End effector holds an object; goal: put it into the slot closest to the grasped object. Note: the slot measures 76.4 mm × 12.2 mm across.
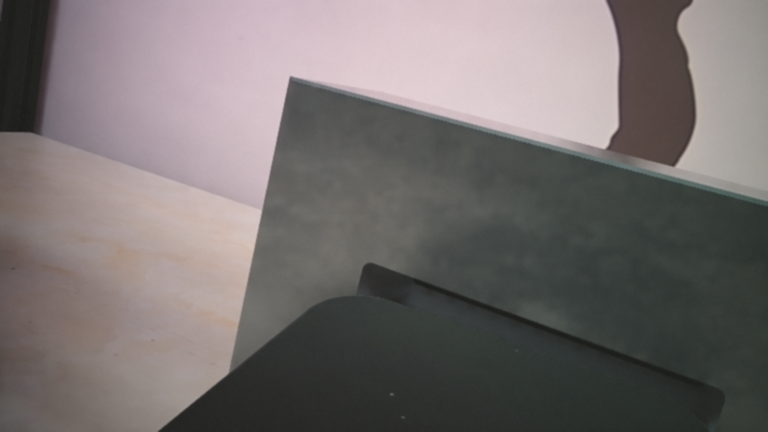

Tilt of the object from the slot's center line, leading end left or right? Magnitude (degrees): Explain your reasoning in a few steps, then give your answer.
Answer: Leading end at (507, 361)
10 mm back along its center line: (491, 389)
If it were straight, that would be at (493, 377)
The difference has a component of 2.3 px left
At about 5.59 px/mm, that's 2.3 / 5.59 = 0.4 mm
Its tail end leans asin(0.4 / 10) = 2° that way, so its leading end points right
So: 2° right
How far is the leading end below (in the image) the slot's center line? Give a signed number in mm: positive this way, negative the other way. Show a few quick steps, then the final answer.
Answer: Leading end at (507, 361), slot at (520, 346)
Gap along the axis ≈ 11.7 mm
Pushed straight in, it lands at (521, 345)
Its miss has a component of 1.9 px up in the image
Scale that way ≈ 4.76 px/mm
Offset = 1.9 / 4.76 = 0.4 mm
So: -0.4
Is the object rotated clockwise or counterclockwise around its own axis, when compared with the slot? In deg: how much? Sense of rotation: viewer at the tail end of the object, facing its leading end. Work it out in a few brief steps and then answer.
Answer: Across its leading end, its midline runs from (365, 311) to (675, 421)
Matched to the slot, that would run from (366, 307) to (674, 424)
So it's rolled about 2° counterclockwise
So: 2° counterclockwise
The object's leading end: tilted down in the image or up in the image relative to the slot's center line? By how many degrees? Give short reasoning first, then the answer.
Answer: Leading end at (507, 361)
10 mm back along its center line: (491, 389)
If it were straight, that would be at (493, 377)
The difference has a component of 12.5 px down in the image
At about 5.49 px/mm, that's 12.5 / 5.49 = 2.3 mm
Its tail end leans asin(2.3 / 10) = 13° that way, so its leading end points up in the image
So: 13° up
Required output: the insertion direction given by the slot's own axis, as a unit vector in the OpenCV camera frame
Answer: [0.41, -0.09, 0.91]
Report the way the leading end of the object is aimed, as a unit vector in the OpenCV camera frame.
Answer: [0.43, -0.31, 0.84]
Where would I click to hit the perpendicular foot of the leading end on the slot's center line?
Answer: (506, 363)
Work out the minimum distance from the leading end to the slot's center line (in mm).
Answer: 0.5
